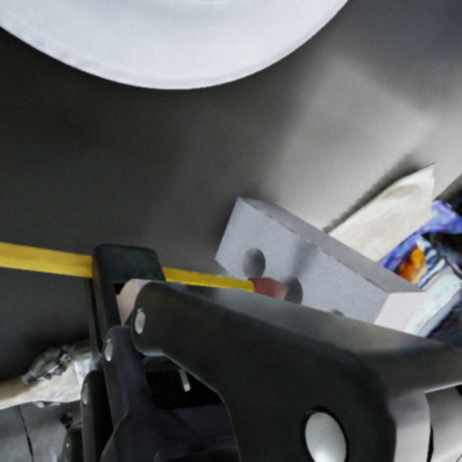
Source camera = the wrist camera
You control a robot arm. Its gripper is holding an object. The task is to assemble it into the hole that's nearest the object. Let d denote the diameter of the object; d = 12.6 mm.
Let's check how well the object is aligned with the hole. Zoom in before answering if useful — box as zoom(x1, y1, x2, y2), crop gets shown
zoom(200, 230, 330, 360)
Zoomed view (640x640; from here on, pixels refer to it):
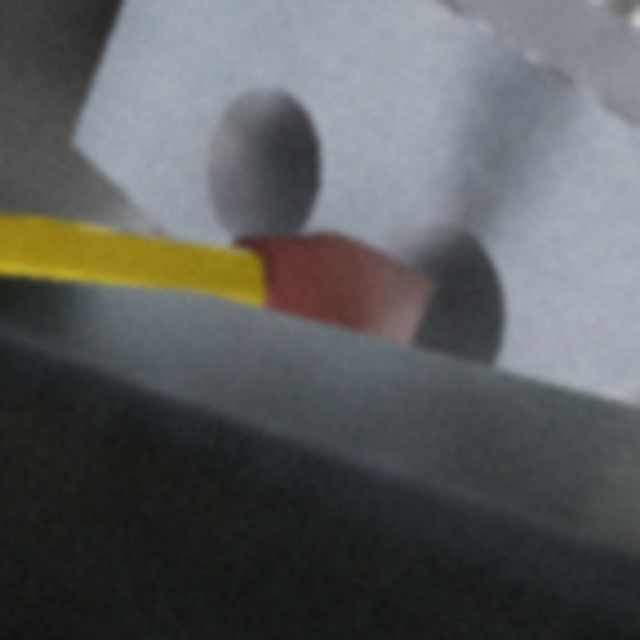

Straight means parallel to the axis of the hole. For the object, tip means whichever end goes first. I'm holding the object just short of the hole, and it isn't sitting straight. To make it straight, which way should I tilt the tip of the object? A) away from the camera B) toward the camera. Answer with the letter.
A

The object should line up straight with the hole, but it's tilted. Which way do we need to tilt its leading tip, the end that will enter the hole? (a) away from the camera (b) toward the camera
a

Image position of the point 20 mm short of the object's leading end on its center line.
[253, 291]

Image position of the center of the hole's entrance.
[431, 310]

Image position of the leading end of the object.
[417, 313]

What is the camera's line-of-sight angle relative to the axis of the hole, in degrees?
41.0

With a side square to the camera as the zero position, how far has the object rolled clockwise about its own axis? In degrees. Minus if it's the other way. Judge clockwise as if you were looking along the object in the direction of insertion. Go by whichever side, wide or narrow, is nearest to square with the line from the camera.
27.7

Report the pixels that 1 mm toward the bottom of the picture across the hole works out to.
10.5

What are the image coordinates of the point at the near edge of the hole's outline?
[505, 308]

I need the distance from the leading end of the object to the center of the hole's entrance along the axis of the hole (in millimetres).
2.4

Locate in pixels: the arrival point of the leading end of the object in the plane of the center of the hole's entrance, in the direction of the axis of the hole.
[434, 313]

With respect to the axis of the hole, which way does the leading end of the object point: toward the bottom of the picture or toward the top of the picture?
Down

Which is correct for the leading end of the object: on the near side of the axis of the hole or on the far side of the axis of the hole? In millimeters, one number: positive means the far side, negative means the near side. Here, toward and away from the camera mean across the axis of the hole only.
-0.4

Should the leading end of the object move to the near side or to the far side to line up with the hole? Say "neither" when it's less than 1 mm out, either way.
neither
